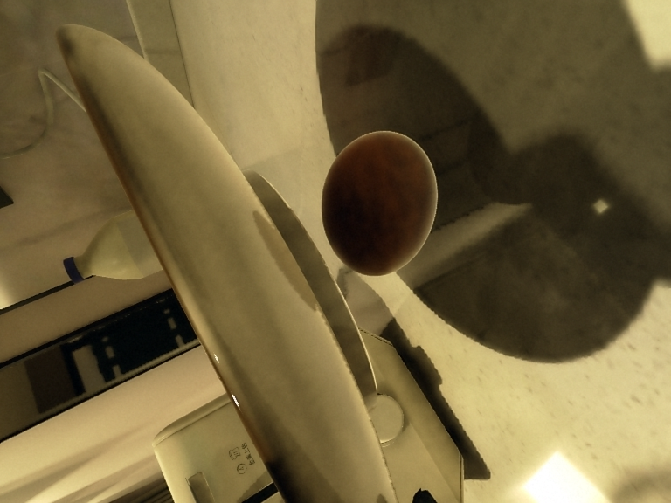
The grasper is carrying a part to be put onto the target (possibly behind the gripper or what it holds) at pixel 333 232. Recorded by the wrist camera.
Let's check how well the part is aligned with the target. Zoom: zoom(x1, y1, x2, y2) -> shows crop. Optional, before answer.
zoom(130, 153, 480, 503)
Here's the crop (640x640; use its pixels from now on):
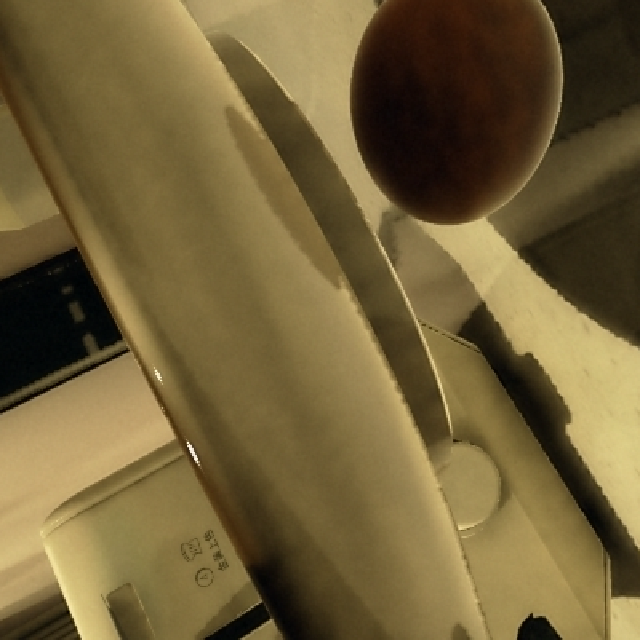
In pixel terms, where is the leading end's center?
[319, 254]
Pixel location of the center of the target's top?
[371, 145]
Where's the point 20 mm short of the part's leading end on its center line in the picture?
[220, 306]
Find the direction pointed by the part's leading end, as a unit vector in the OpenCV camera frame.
[0.85, -0.43, 0.29]
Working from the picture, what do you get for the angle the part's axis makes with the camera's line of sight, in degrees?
79°
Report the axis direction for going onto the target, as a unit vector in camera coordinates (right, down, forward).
[0.86, -0.40, 0.30]
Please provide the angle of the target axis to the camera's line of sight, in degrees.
72°
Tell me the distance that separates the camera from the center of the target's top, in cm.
16.8 cm
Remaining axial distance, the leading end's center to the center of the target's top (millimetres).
20 mm
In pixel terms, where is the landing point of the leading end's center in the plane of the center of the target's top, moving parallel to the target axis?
[413, 208]
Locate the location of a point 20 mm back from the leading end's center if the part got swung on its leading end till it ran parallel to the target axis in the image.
[218, 302]
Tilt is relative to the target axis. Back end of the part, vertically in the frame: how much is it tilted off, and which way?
2°, down
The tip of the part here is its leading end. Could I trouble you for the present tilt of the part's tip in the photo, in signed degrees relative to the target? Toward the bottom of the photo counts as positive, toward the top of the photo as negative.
-2°
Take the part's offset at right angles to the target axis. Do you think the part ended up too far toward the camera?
Yes
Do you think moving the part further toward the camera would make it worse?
Yes
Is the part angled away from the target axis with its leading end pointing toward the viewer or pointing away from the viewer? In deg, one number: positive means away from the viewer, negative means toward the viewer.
-1
